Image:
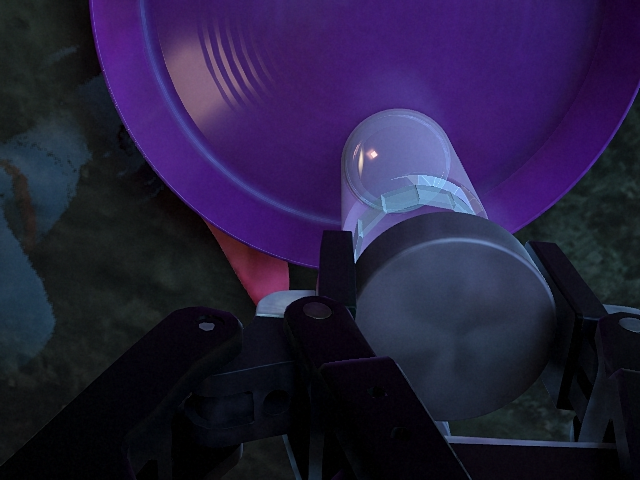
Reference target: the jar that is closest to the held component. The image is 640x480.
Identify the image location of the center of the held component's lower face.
(441, 301)

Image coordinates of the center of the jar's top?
(420, 263)

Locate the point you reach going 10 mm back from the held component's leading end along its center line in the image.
(448, 323)

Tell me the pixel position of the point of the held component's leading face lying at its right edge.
(537, 278)

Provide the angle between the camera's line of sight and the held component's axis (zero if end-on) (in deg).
28.7

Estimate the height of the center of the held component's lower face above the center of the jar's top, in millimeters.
33

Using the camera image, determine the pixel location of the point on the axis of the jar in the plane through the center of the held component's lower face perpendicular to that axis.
(436, 327)

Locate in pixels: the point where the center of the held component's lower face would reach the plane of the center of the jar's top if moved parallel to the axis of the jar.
(425, 241)

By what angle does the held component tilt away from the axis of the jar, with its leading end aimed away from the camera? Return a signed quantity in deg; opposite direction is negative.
+1.0

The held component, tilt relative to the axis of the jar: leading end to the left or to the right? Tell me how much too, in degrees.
1.1° left

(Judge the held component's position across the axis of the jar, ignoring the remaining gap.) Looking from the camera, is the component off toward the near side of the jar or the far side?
Near side

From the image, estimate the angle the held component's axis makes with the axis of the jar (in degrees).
1.5
